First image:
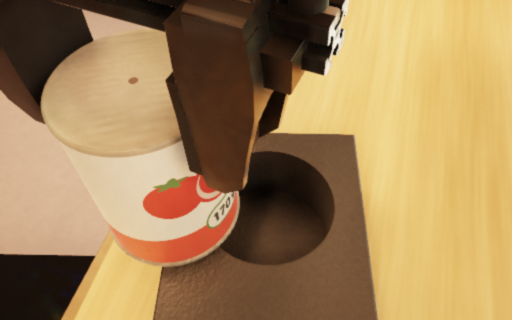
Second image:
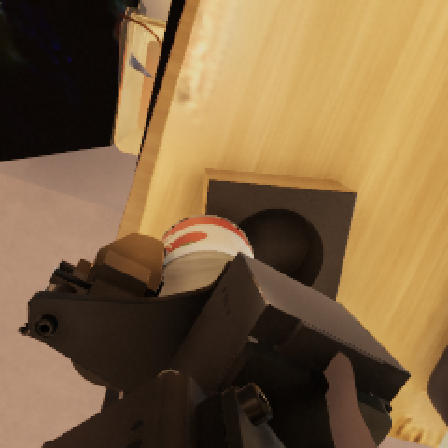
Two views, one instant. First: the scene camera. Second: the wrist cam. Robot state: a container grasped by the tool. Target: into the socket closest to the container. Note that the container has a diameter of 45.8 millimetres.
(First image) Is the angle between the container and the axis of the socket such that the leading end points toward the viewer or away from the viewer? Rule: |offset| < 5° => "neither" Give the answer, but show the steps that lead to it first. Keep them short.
Leading end at [175, 207]
50 mm back along its center line: [141, 105]
If it were straight, that would be at [145, 107]
The difference has a component of 2.3 px away from the viewer
At about 2.67 px/mm, that's 2.3 / 2.67 = 0.9 mm
Its tail end leans asin(0.9 / 50) = 1° that way, so its leading end points toward the viewer
=> neither
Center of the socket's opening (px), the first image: [267, 203]
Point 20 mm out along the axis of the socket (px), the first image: [268, 170]
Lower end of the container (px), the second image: [204, 262]
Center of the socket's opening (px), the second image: [273, 258]
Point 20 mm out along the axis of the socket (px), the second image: [281, 272]
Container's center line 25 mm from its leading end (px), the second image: [205, 281]
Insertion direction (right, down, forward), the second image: [-0.08, -0.36, 0.93]
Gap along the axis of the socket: 2.1 mm
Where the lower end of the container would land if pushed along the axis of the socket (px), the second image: [204, 260]
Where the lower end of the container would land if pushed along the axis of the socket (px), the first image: [175, 210]

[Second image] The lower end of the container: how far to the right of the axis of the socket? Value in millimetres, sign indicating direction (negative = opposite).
-31.4

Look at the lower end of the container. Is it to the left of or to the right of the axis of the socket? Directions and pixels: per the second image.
Left
